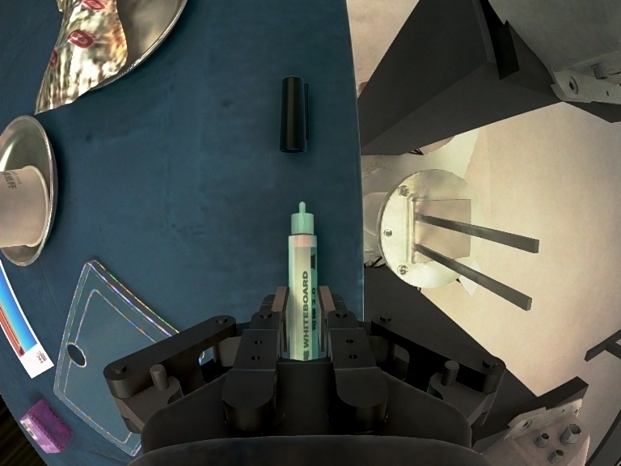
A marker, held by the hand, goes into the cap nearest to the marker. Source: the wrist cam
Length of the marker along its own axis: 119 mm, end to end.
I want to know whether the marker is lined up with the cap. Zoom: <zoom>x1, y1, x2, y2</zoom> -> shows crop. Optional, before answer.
<zoom>220, 100, 400, 280</zoom>
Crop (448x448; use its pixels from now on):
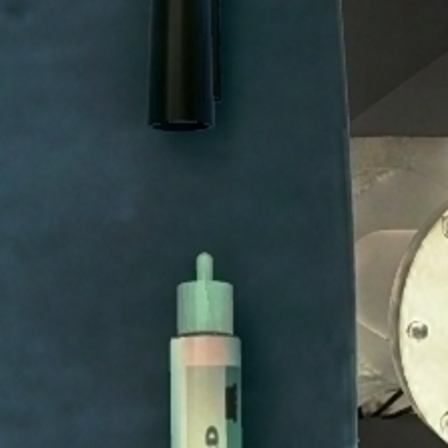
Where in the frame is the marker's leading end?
[204, 252]
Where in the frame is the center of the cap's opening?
[180, 126]
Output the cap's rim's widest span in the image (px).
58 px
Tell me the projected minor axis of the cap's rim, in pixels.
9 px
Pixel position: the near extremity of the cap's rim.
[180, 122]
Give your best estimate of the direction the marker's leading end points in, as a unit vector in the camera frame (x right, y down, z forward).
[-0.01, -0.99, 0.12]
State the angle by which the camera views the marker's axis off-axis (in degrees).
76°
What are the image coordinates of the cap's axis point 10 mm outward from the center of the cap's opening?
[181, 168]
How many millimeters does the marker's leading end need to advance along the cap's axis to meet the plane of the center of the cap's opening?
30.2 mm
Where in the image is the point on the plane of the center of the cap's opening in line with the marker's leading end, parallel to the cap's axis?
[203, 123]
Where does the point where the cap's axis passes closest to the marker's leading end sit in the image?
[182, 252]
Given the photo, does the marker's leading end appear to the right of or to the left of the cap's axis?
Right
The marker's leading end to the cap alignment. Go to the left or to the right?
Left
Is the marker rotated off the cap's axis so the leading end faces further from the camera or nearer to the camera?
Further
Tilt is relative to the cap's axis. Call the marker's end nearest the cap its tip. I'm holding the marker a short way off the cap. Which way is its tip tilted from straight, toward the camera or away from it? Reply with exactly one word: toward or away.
away
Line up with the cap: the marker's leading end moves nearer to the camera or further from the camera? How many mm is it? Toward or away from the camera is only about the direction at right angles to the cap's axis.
Can't tell exactly from this view: probably between 1.0 mm nearer and 13.0 mm further. A closer look or another angle would help.
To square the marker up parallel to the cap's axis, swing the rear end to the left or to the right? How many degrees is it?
0°
